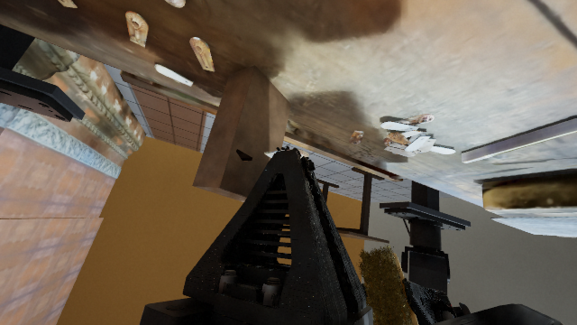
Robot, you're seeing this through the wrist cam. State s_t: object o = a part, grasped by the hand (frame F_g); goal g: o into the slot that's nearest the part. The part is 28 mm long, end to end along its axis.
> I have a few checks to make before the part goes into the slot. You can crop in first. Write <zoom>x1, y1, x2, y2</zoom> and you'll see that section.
<zoom>220, 90, 320, 190</zoom>
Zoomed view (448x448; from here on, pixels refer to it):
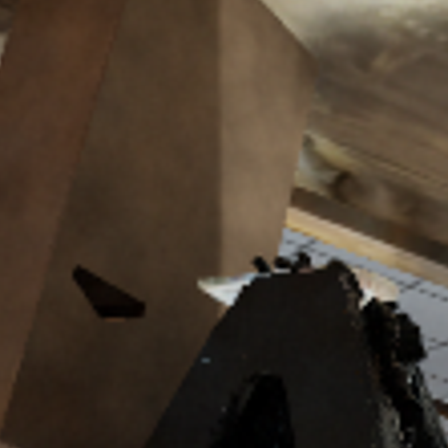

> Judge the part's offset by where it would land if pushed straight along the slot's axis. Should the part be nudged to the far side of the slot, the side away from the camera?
No

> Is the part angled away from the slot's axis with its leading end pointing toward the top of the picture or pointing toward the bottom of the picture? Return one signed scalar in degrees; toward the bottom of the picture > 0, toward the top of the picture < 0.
-0.2
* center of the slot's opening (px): (108, 301)
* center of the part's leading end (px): (216, 294)
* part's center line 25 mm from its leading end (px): (370, 288)
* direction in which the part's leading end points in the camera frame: [-0.83, 0.02, 0.56]
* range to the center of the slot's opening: 13.9 cm
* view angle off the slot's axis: 44.2°
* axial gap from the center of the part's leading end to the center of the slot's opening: 12.5 mm
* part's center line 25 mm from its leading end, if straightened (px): (370, 287)
